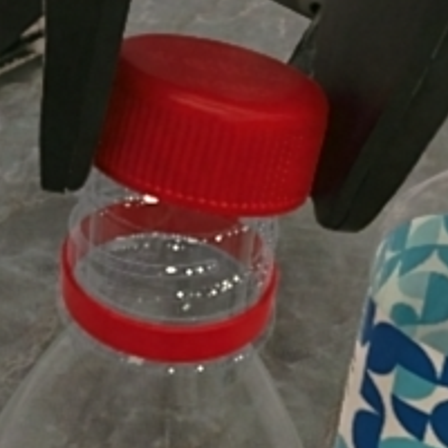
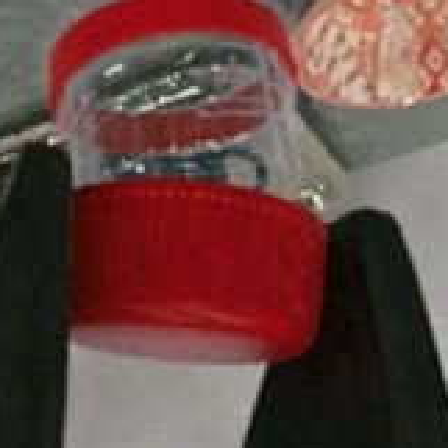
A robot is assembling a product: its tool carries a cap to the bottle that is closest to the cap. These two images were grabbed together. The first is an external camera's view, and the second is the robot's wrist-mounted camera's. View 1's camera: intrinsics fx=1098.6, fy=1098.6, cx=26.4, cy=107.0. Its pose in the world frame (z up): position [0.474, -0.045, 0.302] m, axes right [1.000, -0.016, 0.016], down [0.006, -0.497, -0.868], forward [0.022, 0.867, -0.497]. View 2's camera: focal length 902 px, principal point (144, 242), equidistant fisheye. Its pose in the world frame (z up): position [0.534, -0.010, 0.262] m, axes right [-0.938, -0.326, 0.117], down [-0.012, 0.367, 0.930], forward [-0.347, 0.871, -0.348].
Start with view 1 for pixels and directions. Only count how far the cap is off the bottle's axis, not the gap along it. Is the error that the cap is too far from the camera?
No
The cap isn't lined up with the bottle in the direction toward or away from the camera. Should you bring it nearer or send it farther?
Farther
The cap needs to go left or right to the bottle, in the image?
Left
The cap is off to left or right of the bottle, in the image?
Right
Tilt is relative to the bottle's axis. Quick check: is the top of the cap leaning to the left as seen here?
No.
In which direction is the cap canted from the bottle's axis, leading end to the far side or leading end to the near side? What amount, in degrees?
11° to the near side
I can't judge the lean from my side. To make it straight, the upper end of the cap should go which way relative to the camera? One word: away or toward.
toward
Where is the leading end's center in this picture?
(193, 163)
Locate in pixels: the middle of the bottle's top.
(176, 183)
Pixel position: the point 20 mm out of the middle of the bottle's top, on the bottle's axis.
(190, 41)
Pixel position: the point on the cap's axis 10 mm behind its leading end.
(211, 88)
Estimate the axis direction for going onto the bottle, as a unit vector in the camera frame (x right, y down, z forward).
[-0.02, 0.87, 0.50]
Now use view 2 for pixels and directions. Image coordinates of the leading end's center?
(187, 224)
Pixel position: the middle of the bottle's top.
(190, 195)
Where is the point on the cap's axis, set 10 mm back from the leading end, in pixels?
(179, 319)
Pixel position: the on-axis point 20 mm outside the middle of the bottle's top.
(216, 378)
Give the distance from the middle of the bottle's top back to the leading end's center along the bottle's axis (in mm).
4.1
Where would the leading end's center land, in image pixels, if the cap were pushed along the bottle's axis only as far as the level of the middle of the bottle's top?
(181, 188)
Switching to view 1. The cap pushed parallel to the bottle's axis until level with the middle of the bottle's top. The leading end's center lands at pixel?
(190, 190)
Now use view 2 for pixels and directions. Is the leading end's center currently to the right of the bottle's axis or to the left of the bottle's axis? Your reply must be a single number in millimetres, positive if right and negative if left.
-0.8
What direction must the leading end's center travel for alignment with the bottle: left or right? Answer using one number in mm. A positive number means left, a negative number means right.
-0.8
